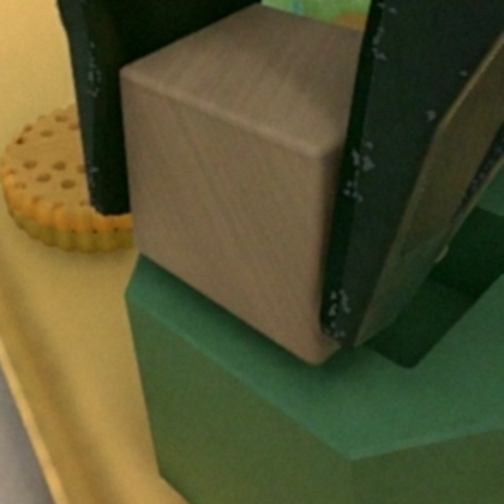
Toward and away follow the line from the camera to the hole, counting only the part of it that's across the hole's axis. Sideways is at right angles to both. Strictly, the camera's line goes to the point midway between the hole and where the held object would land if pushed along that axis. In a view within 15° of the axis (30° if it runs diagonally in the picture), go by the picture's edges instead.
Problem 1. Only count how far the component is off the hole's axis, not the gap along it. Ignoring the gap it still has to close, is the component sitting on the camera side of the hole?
Yes
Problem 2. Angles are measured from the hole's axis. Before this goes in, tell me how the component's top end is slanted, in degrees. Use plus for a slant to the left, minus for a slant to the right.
-4°
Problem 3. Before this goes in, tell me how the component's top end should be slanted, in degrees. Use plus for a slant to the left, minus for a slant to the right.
+4°
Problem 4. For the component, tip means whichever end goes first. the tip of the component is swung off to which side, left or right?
left
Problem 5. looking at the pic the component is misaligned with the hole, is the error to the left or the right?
to the left
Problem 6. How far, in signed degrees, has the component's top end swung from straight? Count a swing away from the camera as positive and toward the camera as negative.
+3°
